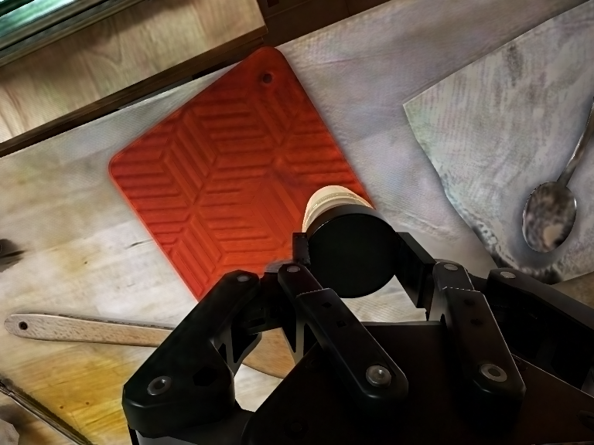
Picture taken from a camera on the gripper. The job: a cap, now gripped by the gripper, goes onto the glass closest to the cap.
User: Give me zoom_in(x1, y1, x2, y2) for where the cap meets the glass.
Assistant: zoom_in(270, 160, 440, 330)
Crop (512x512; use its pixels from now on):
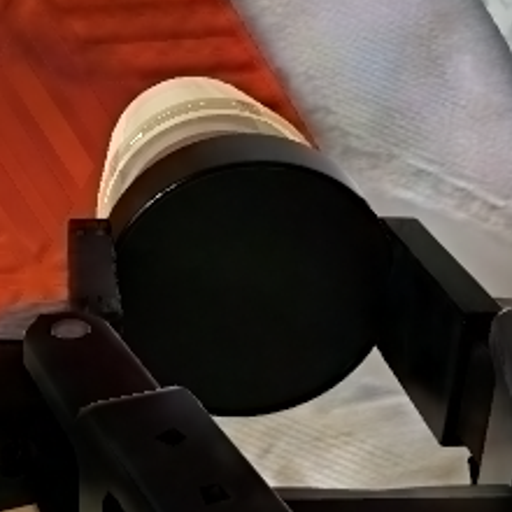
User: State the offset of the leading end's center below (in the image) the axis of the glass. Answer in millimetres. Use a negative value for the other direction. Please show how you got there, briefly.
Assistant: Leading end at [236, 263], glass at [221, 233]
Gap along the axis ≈ 9.3 mm
Pushed straight on, it lands at [230, 250]
Its miss has a component of 16.9 px down in the image
Scale that way ≈ 5.25 px/mm
Offset = 16.9 / 5.25 = 3.2 mm
Answer: 3.2
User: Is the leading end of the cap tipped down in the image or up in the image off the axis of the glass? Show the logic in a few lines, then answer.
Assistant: Leading end at [236, 263]
10 mm back along its center line: [246, 291]
If it were straight, that would be at [242, 277]
The difference has a component of 14.7 px down in the image
At about 5.81 px/mm, that's 14.7 / 5.81 = 2.5 mm
Its rear end leans asin(2.5 / 10) = 14° that way, so its leading end points up in the image
Answer: Up
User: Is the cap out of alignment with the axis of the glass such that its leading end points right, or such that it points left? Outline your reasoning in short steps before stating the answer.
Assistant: Leading end at [236, 263]
10 mm back along its center line: [246, 291]
If it were straight, that would be at [242, 277]
The difference has a component of 5.0 px right
At about 6.05 px/mm, that's 5.0 / 6.05 = 0.8 mm
Its rear end leans asin(0.8 / 10) = 5° that way, so its leading end points left
Answer: Left
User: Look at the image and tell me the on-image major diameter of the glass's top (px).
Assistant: 243
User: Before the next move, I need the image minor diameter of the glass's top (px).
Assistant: 231
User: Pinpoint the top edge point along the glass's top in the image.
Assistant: [224, 112]
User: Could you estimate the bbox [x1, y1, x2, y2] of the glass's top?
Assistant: [101, 114, 343, 348]
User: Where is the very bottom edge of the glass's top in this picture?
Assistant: [218, 349]
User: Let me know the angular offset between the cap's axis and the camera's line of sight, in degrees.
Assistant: 31
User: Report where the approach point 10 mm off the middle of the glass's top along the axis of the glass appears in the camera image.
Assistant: [226, 246]
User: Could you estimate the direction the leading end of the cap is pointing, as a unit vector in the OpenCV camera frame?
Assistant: [-0.03, -0.41, 0.91]
